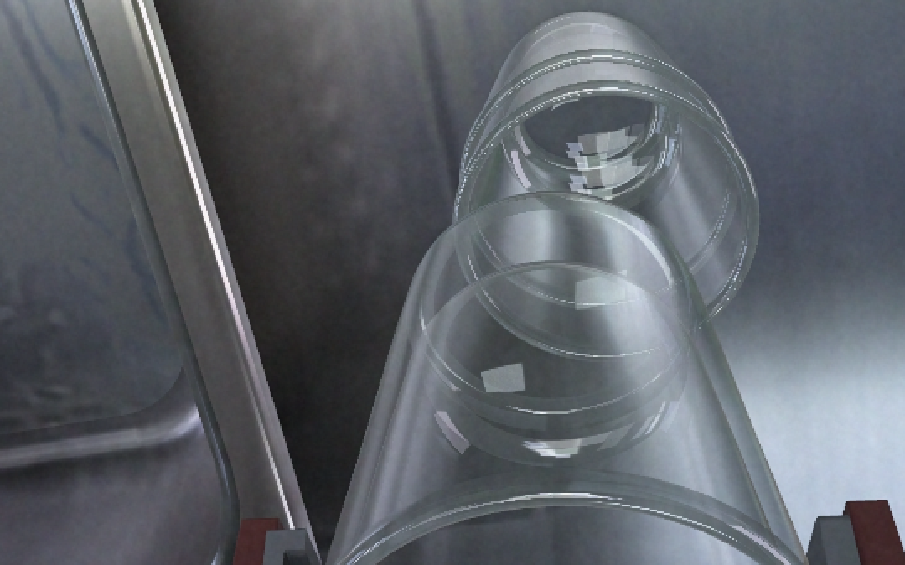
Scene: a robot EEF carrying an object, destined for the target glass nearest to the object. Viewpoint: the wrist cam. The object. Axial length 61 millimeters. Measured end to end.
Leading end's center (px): [551, 307]
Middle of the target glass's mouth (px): [605, 230]
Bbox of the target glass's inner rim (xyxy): [465, 96, 748, 354]
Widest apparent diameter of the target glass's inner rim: 284 px
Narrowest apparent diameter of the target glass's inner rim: 257 px
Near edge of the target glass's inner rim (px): [593, 95]
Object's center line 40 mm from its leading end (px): [559, 527]
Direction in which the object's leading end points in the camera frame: [0.06, -0.51, 0.86]
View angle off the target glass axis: 24 degrees
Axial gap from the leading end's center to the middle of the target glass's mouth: 36.4 mm
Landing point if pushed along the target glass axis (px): [547, 208]
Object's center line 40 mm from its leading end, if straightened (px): [557, 475]
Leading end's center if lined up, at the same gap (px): [620, 332]
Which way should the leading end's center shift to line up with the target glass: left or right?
Right
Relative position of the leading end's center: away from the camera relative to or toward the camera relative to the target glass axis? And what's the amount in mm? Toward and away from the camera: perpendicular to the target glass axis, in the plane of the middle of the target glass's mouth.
Toward, 4.9 mm
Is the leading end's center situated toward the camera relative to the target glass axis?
Yes
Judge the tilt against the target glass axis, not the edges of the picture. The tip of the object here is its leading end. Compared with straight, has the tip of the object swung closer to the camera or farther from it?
closer
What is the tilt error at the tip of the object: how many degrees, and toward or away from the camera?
10° toward the camera
